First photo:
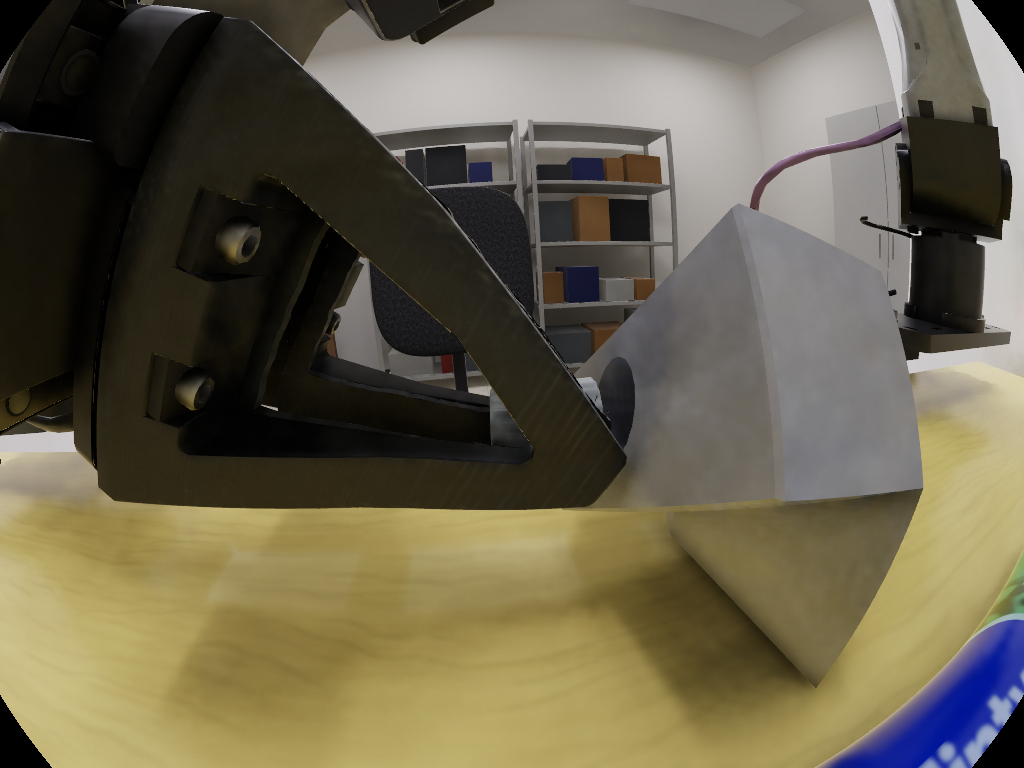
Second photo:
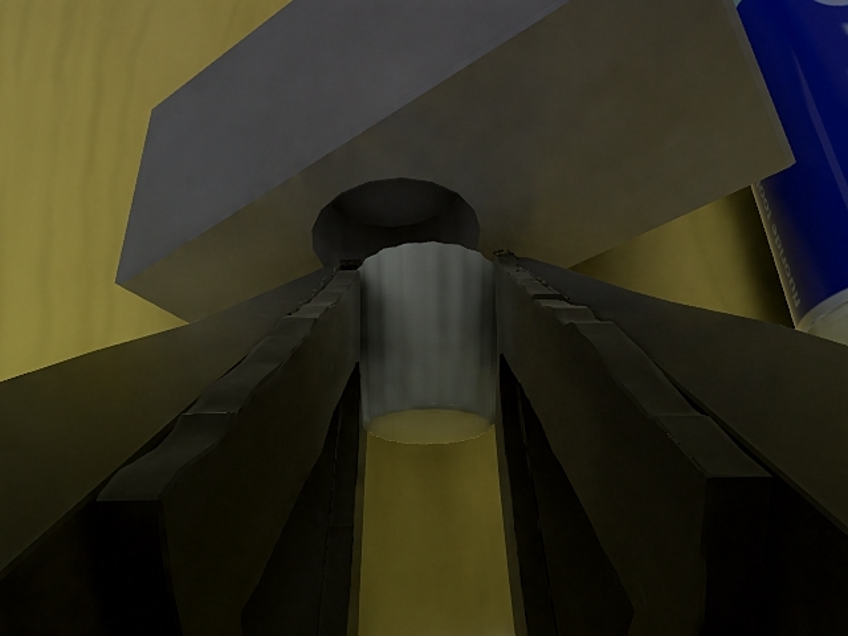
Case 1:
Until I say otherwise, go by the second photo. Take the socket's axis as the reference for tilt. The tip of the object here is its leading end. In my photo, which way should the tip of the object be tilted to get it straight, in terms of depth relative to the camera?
Away from the camera
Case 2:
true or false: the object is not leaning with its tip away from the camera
true
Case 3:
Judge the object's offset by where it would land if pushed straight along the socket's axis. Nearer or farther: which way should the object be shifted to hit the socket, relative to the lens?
Nearer
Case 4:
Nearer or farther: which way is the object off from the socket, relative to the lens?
Farther
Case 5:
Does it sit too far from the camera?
Yes.
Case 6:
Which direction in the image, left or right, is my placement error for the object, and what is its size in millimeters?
Right, 3.3 mm
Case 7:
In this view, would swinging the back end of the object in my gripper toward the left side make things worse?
Yes
